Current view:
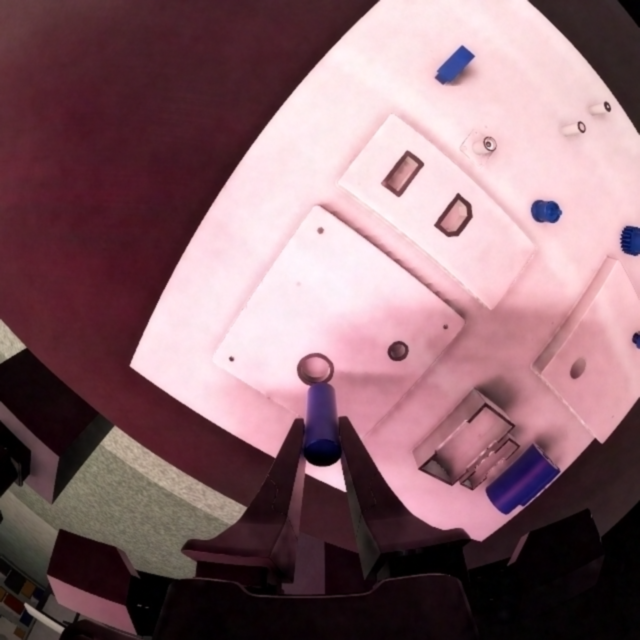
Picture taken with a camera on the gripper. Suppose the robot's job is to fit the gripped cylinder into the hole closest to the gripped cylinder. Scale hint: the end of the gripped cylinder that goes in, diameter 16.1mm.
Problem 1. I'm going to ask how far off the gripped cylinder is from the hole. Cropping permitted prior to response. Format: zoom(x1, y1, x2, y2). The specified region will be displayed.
zoom(240, 320, 400, 480)
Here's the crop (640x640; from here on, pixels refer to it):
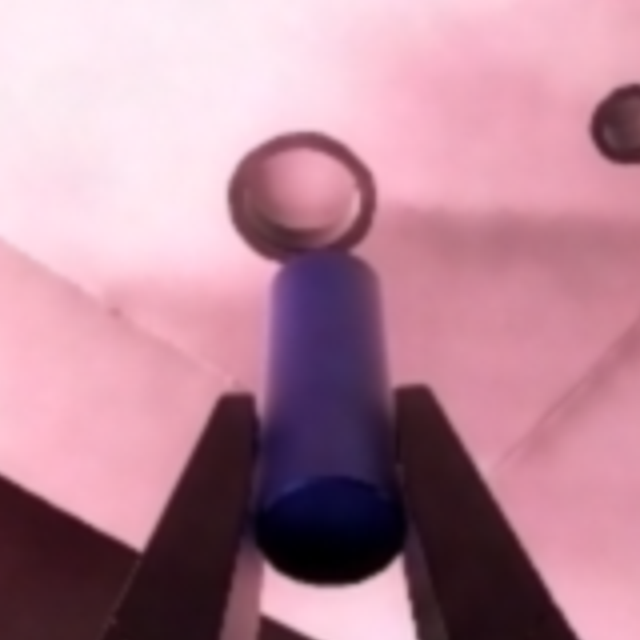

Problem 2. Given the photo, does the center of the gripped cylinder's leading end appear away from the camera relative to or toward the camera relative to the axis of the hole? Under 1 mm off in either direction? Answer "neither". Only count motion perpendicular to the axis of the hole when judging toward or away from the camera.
away

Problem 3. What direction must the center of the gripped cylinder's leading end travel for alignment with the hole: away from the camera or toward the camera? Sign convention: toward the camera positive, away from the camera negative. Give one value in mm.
+6.2

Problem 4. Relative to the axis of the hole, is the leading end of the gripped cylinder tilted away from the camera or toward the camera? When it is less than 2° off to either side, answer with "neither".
neither

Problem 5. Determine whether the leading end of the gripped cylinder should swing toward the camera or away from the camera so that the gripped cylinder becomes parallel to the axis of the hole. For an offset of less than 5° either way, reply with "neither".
neither
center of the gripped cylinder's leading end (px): (326, 297)
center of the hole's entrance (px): (302, 201)
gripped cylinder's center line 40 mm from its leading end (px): (328, 479)
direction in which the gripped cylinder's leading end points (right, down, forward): [0.00, -0.30, 0.95]
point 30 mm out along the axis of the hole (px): (298, 310)
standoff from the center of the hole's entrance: 16.8 mm
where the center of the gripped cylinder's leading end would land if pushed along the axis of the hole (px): (325, 238)
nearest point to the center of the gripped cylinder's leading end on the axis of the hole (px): (300, 258)
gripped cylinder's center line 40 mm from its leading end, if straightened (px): (326, 483)
